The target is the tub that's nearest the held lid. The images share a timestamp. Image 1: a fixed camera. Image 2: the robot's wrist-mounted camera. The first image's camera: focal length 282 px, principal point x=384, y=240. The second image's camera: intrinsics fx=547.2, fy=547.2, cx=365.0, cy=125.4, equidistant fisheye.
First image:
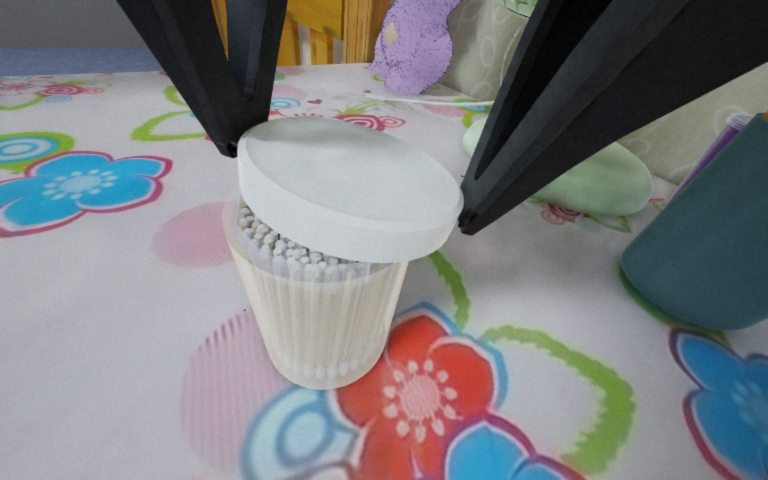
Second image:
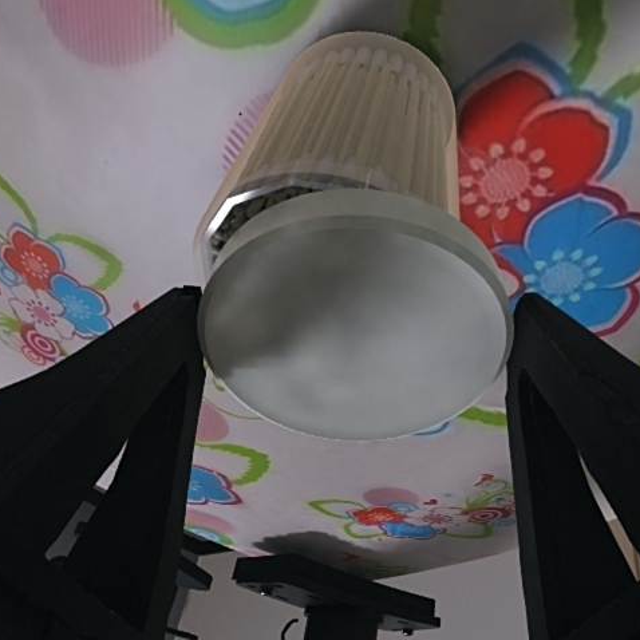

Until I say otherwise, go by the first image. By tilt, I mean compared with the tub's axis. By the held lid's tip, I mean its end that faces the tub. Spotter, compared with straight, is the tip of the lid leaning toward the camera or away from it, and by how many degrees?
Toward the camera, 4.6°

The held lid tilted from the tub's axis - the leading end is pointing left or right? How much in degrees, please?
Left, 8.2°

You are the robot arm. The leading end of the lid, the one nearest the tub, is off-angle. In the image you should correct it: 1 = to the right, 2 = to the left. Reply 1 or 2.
1

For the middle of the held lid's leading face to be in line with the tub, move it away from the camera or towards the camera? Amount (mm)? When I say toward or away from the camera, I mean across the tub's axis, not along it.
Away, 2.4 mm

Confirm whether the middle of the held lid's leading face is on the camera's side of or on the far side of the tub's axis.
Camera's side
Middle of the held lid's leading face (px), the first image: x=354, y=190
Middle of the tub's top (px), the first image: x=327, y=203
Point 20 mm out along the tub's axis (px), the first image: x=327, y=136
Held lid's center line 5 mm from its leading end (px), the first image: x=358, y=173
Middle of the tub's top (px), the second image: x=322, y=287
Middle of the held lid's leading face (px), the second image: x=356, y=319
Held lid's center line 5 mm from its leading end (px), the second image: x=356, y=337
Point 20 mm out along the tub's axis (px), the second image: x=302, y=369
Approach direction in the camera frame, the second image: [0.11, -0.47, 0.87]
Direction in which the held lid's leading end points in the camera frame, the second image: [0.00, -0.37, 0.93]
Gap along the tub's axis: 6.9 mm
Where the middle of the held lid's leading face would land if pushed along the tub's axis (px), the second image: x=361, y=292
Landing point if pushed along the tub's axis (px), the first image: x=352, y=210
